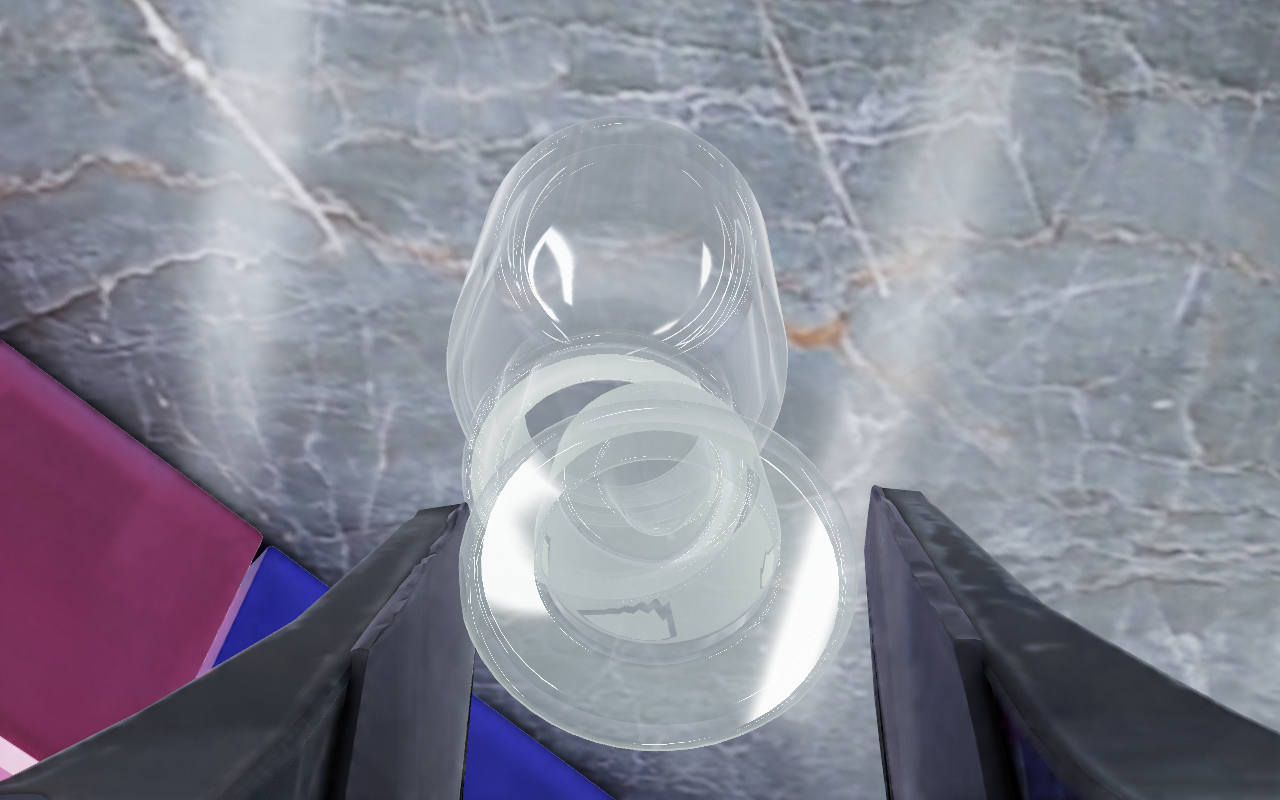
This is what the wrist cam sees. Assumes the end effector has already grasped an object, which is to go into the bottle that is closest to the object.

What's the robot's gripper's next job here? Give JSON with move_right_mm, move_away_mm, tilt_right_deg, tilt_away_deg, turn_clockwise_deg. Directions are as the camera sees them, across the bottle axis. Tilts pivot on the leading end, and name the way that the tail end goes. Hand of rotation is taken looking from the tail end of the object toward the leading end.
{"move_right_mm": -5.3, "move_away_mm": 5.4, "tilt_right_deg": 0, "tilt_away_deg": 0, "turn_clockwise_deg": 0}
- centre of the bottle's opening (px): [609, 480]
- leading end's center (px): [657, 474]
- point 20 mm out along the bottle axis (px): [603, 571]
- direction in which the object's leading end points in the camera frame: [0.01, -0.43, 0.91]
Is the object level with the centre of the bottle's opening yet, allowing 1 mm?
no
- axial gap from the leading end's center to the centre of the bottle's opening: 8 mm
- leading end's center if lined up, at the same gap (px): [606, 516]
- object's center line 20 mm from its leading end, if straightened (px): [656, 571]
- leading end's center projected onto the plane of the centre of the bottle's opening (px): [657, 440]
